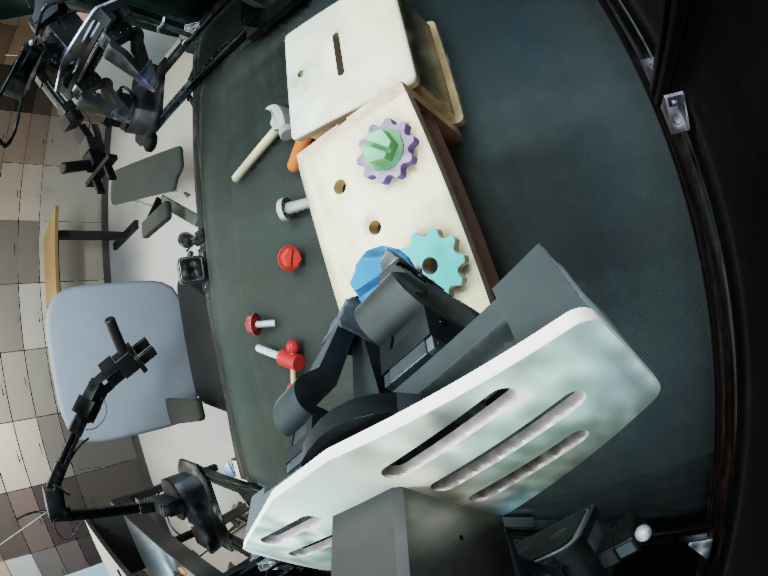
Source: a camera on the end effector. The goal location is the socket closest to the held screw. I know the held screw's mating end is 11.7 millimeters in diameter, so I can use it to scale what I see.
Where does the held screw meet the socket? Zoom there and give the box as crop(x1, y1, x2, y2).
crop(370, 200, 470, 300)
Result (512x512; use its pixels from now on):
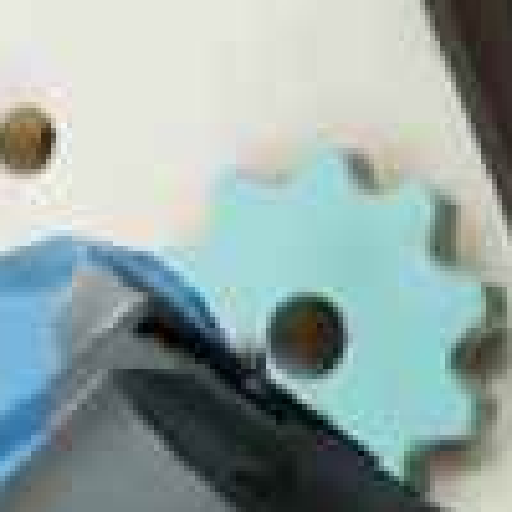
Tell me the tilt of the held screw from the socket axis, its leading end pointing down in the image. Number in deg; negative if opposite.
-5
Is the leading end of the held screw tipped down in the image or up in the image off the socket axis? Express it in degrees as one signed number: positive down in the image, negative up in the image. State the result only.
-5
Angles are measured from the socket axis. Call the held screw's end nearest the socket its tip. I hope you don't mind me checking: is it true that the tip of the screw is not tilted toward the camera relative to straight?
Yes
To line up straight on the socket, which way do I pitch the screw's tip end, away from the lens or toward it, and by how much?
Toward the lens, 8°
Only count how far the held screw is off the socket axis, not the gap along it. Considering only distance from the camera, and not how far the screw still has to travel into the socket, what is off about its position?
It is too close to the camera
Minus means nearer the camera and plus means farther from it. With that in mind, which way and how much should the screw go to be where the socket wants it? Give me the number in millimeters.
+4.5 mm
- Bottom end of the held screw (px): (227,362)
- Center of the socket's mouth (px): (306,337)
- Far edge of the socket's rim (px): (267,337)
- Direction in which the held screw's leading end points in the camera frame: [0.41, -0.14, 0.90]
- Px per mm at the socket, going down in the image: 7.3
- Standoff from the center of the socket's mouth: 31.6 mm
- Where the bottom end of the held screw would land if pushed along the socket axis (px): (336,361)
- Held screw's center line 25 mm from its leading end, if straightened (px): (120,363)
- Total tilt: 10°
